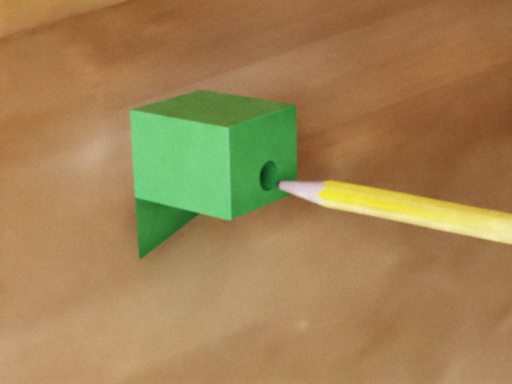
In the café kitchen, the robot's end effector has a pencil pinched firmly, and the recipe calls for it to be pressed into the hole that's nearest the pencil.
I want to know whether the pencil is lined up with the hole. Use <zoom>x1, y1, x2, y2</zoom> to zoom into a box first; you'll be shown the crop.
<zoom>230, 100, 380, 250</zoom>
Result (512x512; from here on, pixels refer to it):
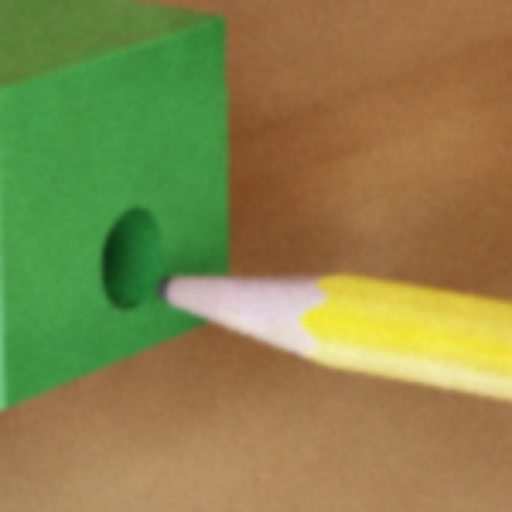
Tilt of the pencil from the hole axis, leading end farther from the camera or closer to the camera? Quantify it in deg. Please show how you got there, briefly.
Leading end at [159, 287]
20 mm back along its center line: [368, 329]
If it were straight, that would be at [359, 330]
The difference has a component of 9.3 px farther from the camera
At about 6.76 px/mm, that's 9.3 / 6.76 = 1.4 mm
Its tail end leans asin(1.4 / 20) = 4° that way, so its leading end points closer to the camera
Answer: Closer, 4°
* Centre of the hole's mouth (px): [132, 258]
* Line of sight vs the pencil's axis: 58°
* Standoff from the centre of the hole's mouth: 2.7 mm
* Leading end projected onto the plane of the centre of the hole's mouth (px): [133, 282]
